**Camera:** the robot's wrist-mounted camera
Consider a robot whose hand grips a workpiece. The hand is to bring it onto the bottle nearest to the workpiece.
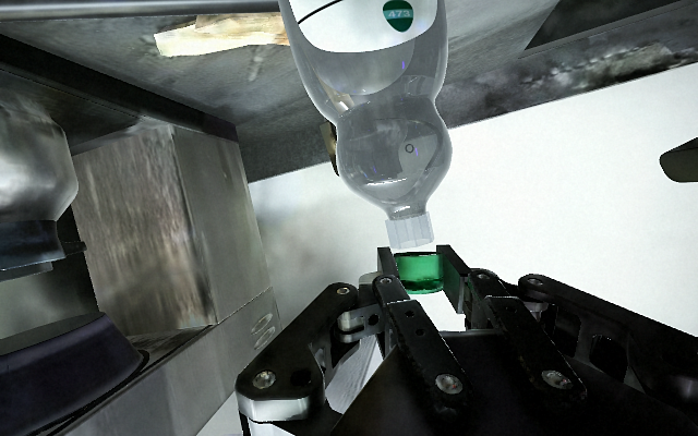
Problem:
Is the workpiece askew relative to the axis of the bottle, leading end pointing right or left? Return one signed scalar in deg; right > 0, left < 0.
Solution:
+8
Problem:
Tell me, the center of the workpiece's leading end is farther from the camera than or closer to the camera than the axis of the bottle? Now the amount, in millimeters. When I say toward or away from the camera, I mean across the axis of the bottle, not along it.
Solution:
Unclear from this view: somewhere between 4.0 mm closer and 11.0 mm farther. I'd look again from closer, or from another side.
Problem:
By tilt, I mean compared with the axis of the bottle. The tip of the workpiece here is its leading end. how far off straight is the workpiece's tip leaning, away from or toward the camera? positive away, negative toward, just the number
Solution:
+7°
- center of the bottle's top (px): [412, 243]
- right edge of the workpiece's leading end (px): [442, 252]
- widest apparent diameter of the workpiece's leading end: 55 px
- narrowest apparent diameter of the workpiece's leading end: 4 px
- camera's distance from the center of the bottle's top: 16.9 cm
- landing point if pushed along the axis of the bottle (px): [412, 244]
